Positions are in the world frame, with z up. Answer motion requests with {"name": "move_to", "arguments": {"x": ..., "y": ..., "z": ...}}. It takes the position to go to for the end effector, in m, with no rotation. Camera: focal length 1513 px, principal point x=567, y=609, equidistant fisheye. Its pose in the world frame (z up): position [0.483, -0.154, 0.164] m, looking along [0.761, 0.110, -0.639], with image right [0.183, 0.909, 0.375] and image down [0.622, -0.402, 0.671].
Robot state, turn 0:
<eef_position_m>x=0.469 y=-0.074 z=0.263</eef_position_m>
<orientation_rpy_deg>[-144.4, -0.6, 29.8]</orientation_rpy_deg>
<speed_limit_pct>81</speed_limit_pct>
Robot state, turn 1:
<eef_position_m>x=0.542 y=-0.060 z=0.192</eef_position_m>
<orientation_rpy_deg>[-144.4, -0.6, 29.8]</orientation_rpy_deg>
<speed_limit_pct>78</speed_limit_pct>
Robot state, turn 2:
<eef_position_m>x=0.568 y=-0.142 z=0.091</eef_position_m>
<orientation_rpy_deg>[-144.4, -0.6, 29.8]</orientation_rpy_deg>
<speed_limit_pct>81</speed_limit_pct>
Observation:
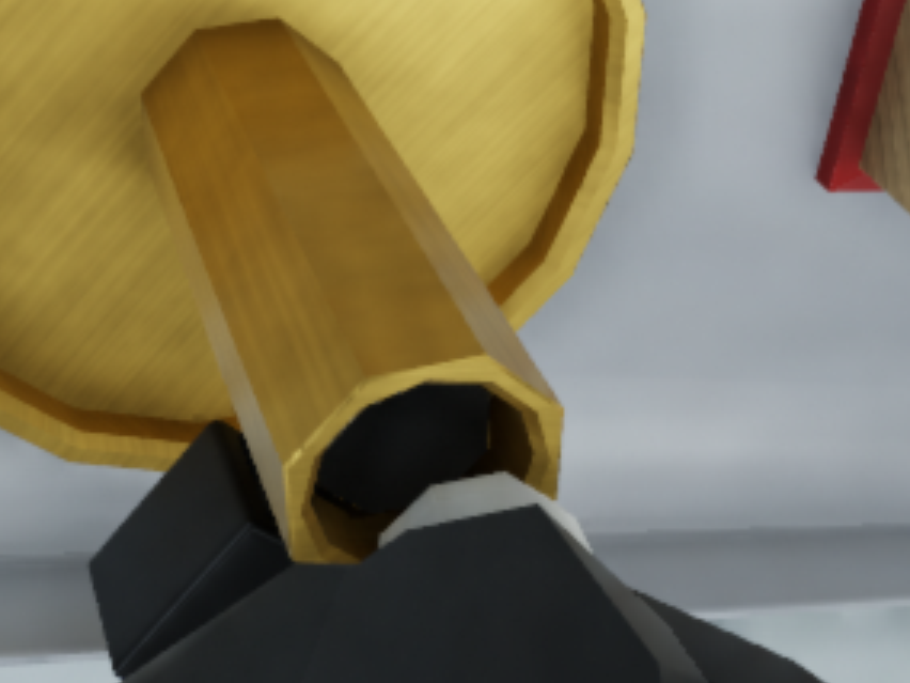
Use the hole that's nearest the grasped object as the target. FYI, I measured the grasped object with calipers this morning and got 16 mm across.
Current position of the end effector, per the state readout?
x=0.568 y=-0.142 z=0.091

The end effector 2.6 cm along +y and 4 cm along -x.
{"name": "move_to", "arguments": {"x": 0.528, "y": -0.116, "z": 0.091}}
